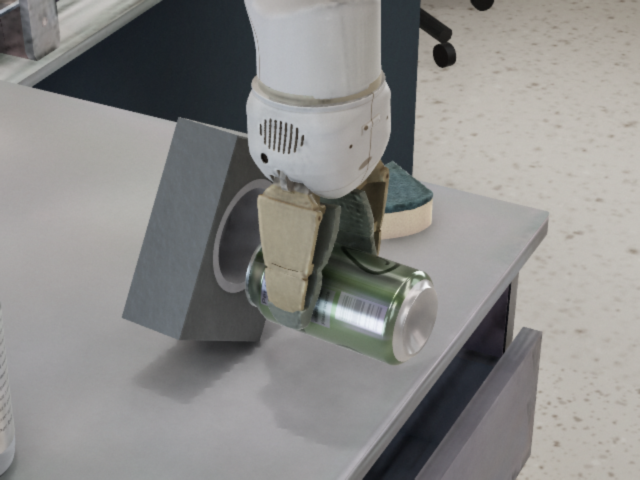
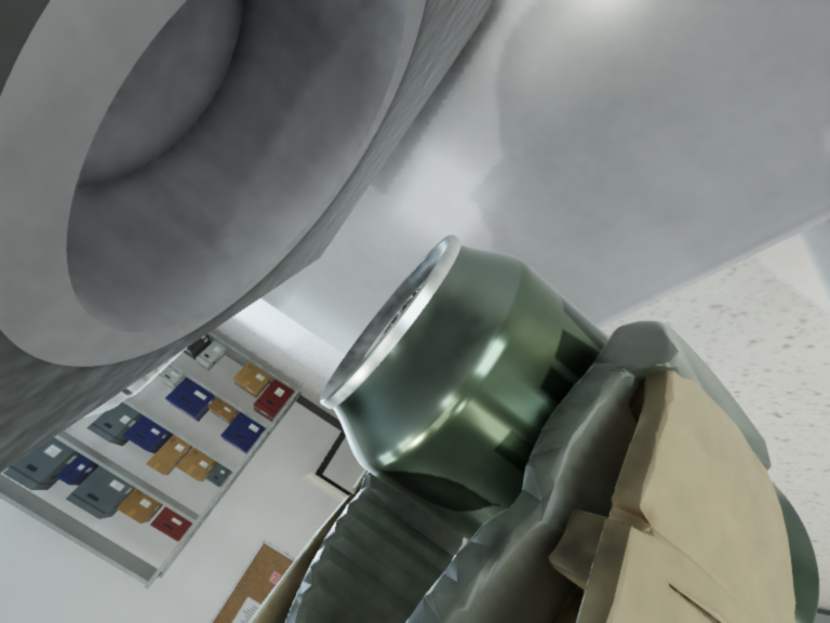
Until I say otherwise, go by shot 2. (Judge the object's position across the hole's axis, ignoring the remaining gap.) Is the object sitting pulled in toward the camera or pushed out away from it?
Pushed out away from the camera, 21.9 mm.
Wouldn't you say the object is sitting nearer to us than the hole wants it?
No
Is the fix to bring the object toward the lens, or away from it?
Toward the lens, 21.9 mm.
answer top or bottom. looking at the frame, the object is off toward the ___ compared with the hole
bottom
